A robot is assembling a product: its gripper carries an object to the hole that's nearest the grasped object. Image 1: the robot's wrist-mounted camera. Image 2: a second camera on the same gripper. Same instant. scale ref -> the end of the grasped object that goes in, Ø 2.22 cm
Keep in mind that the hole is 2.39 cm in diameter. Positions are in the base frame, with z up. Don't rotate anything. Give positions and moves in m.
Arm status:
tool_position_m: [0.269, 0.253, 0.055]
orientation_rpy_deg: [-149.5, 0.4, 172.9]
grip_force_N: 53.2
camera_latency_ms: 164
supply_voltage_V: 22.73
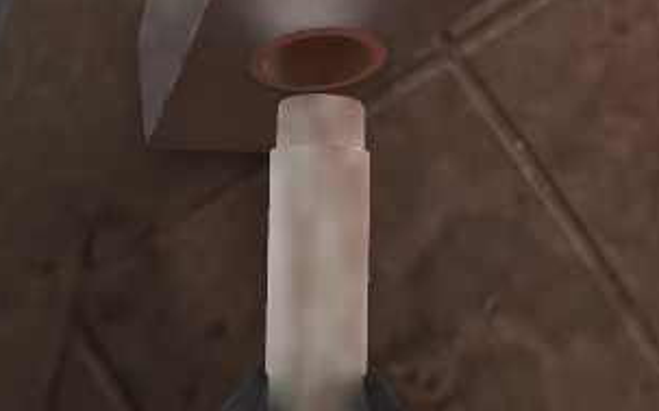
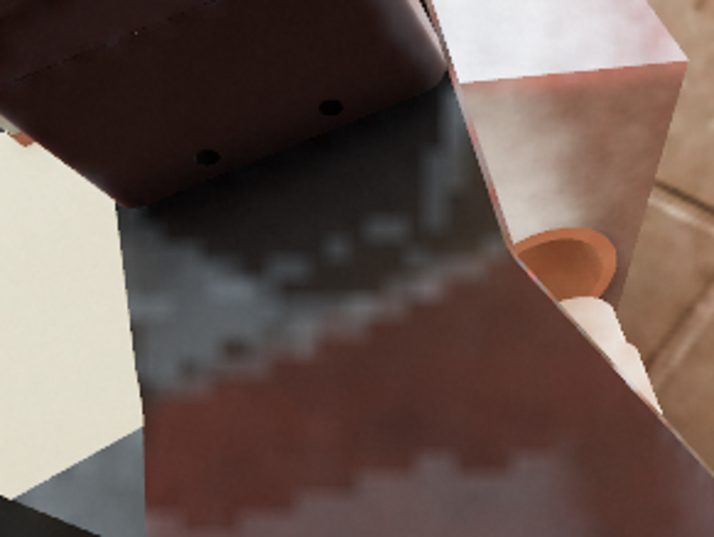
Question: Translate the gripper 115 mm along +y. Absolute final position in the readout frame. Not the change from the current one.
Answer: [0.269, 0.368, 0.055]
